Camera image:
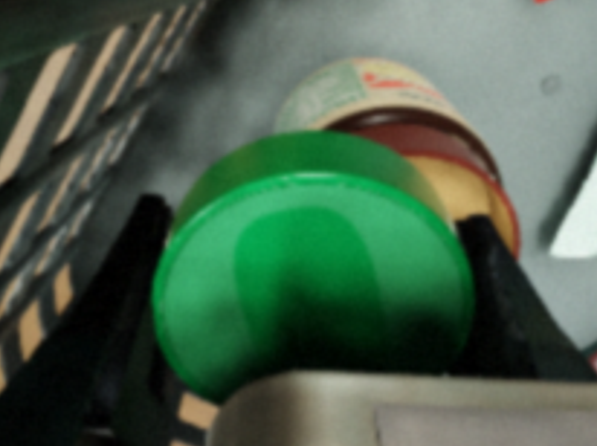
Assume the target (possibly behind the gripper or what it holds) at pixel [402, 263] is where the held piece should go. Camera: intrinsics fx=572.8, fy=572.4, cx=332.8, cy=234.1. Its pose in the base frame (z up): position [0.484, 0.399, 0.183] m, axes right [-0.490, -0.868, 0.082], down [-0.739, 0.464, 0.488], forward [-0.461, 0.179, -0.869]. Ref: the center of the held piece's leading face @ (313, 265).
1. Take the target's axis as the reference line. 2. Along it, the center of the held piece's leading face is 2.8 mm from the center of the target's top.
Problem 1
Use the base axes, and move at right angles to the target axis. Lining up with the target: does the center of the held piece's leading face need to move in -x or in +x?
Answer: -x

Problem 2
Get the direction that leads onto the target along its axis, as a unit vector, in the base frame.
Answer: [0.00, 0.00, -1.00]

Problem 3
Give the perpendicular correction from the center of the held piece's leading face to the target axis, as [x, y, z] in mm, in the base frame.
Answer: [-12.6, -17.9, 0.0]

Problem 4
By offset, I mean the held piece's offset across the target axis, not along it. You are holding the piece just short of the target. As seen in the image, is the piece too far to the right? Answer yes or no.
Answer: No

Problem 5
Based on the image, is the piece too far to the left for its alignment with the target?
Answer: Yes

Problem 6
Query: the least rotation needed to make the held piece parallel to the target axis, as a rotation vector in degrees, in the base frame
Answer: [2, 0, 0]

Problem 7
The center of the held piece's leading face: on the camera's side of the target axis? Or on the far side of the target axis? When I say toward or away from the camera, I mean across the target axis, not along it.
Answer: Camera's side

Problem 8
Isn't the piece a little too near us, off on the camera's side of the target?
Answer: Yes

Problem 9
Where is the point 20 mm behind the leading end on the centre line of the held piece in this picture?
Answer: (315, 319)

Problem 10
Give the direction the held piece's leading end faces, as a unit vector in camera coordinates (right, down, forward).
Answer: [-0.05, -0.50, 0.86]

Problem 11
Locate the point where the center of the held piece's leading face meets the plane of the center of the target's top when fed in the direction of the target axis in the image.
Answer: (313, 259)
